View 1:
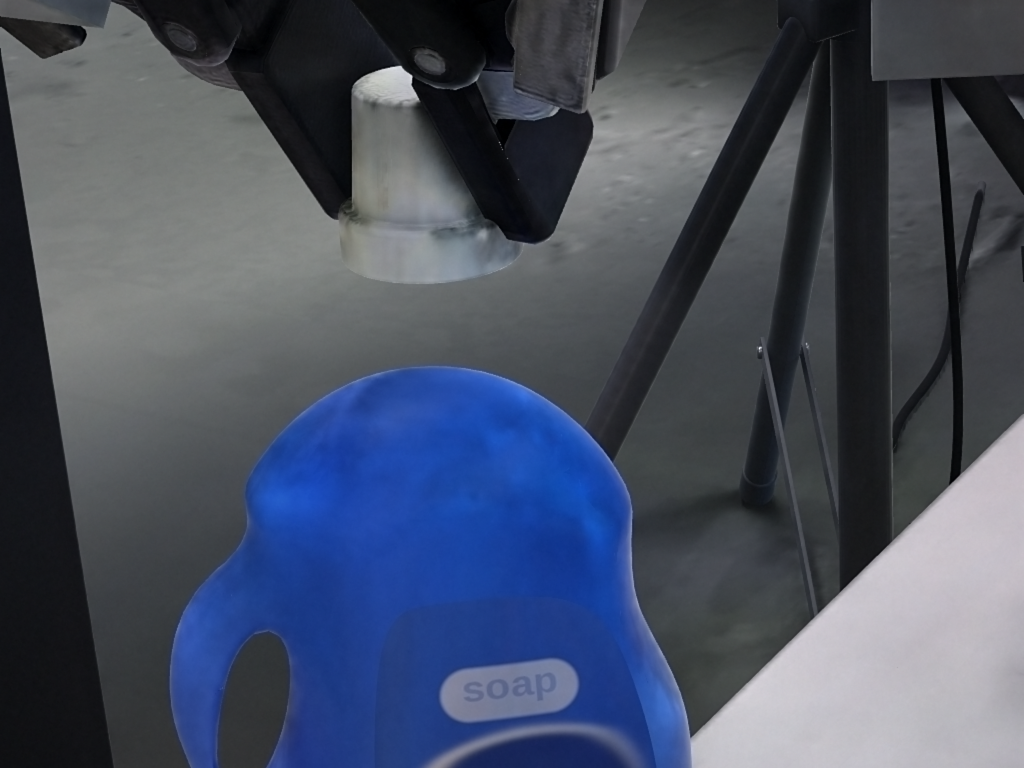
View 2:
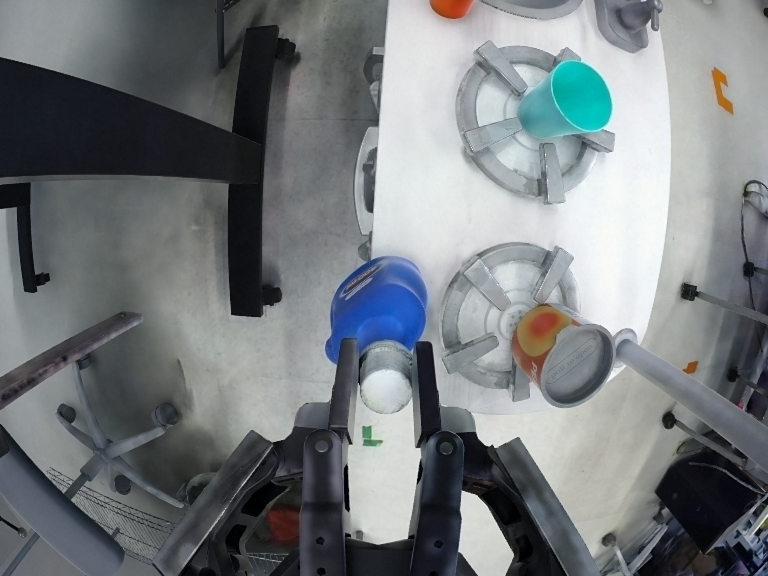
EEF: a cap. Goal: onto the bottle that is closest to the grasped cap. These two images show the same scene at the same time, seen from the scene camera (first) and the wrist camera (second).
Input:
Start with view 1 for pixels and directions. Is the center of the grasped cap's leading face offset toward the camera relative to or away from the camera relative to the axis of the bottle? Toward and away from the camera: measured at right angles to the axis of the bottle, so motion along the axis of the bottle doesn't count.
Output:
toward

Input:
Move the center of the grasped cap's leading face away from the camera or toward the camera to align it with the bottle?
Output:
away

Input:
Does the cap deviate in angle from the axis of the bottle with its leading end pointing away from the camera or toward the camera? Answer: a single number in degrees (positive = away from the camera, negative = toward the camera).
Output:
-4

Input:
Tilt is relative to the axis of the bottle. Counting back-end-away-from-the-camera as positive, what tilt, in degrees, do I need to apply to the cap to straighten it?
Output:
-4 degrees
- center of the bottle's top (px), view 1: (411, 382)
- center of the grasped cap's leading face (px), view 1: (432, 253)
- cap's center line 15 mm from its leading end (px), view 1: (426, 150)
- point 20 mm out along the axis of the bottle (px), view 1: (400, 253)
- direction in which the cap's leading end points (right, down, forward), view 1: [0.05, 0.93, 0.37]
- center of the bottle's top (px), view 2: (374, 348)
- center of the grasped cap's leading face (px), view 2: (385, 366)
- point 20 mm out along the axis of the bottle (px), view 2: (374, 366)
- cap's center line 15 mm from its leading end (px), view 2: (385, 381)
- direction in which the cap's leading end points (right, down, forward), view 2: [0.00, -0.18, 0.98]
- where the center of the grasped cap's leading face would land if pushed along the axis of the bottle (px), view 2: (384, 347)
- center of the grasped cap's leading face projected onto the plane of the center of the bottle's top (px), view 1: (443, 385)

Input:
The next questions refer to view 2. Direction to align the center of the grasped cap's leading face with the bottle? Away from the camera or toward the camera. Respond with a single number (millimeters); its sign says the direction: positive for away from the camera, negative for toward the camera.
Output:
0.5

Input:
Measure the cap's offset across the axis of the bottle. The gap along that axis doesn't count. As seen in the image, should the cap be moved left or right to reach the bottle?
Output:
Left
